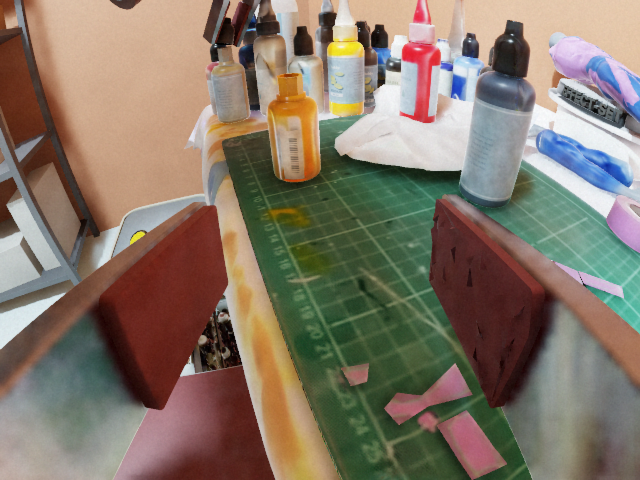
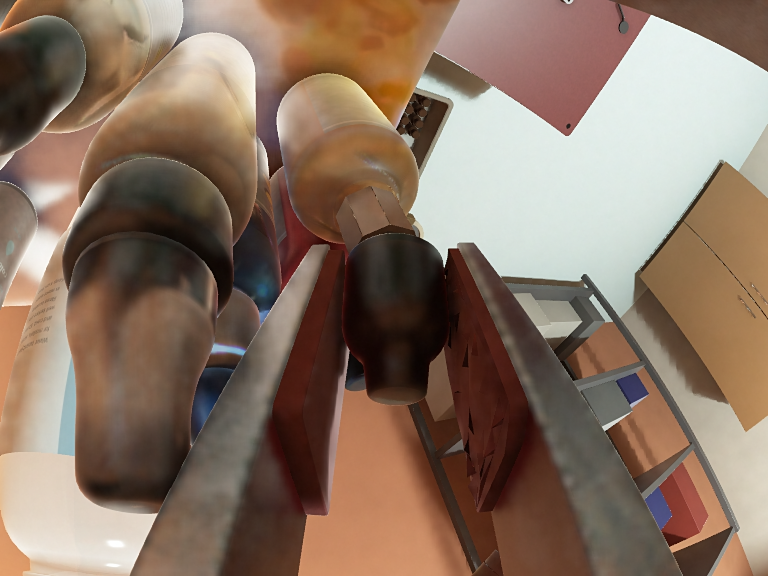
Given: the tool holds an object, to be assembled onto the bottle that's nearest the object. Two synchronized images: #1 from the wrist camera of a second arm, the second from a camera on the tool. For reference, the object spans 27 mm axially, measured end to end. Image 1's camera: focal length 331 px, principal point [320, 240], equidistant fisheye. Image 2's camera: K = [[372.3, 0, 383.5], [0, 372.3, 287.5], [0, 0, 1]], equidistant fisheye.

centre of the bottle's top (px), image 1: [224, 47]
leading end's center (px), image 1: [223, 44]
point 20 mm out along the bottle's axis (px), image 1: [221, 28]
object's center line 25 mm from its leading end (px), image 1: [226, 20]
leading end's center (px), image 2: [394, 266]
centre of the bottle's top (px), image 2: [385, 253]
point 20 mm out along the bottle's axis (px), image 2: [420, 331]
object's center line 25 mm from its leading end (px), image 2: [396, 384]
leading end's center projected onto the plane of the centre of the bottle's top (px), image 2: [389, 254]
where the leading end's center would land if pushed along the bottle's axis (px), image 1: [223, 47]

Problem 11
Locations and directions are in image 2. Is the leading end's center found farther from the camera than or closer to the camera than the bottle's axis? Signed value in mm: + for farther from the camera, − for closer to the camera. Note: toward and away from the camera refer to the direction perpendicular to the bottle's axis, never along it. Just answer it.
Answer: 0.7

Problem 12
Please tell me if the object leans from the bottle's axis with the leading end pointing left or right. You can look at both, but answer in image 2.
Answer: right

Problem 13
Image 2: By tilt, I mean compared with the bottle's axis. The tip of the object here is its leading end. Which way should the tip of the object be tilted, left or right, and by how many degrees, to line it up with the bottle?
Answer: Left, 17.6 degrees

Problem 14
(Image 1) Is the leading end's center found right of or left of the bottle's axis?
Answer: left
